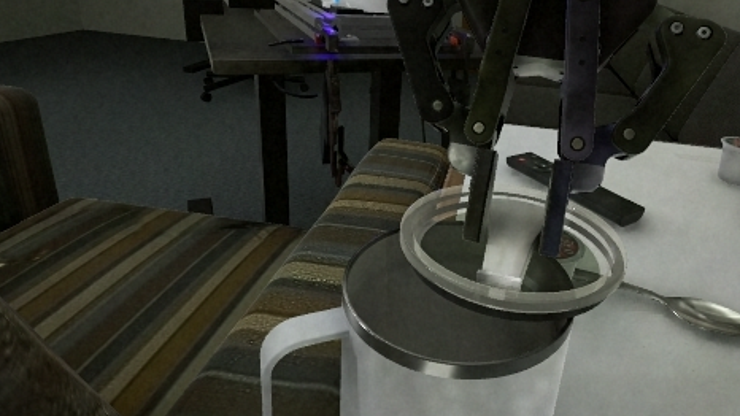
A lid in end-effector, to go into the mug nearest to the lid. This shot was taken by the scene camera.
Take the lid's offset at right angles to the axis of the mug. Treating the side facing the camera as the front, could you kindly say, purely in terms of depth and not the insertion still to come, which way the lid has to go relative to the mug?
Toward the front

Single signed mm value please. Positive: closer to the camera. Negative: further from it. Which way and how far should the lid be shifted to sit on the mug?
17.5

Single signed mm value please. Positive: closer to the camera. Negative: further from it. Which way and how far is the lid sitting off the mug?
-17.5

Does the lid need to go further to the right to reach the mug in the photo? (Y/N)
N
